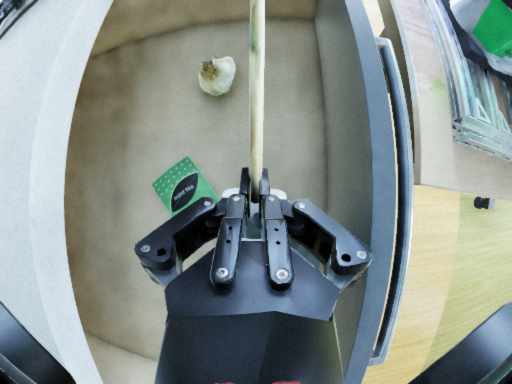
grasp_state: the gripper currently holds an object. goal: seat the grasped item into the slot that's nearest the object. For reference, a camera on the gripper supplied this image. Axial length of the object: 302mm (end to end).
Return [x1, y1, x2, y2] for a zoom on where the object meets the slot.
[170, 110, 340, 280]
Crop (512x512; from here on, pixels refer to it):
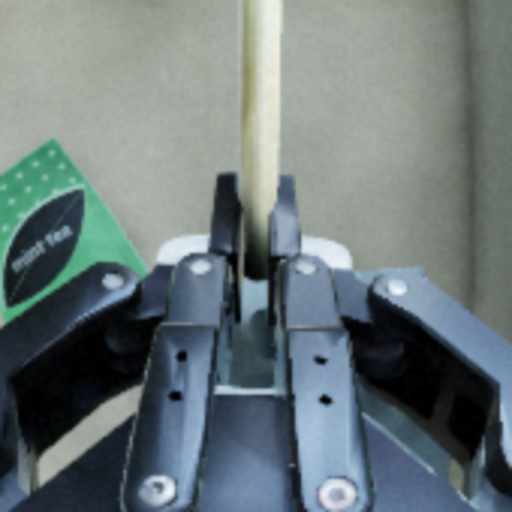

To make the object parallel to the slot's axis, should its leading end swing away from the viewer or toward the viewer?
away

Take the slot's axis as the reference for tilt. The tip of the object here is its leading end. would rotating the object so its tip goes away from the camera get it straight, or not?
yes

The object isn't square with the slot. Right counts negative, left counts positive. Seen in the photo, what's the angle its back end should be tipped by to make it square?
4°

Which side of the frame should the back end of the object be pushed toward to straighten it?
Left

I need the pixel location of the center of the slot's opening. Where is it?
(269, 332)

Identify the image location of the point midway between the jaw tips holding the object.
(255, 203)

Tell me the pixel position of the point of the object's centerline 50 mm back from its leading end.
(258, 79)

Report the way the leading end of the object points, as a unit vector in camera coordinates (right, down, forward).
[-0.01, 0.95, 0.32]

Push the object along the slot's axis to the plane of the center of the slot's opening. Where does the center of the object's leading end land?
(260, 332)

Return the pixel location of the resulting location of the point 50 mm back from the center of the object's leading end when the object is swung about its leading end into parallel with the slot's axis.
(245, 83)
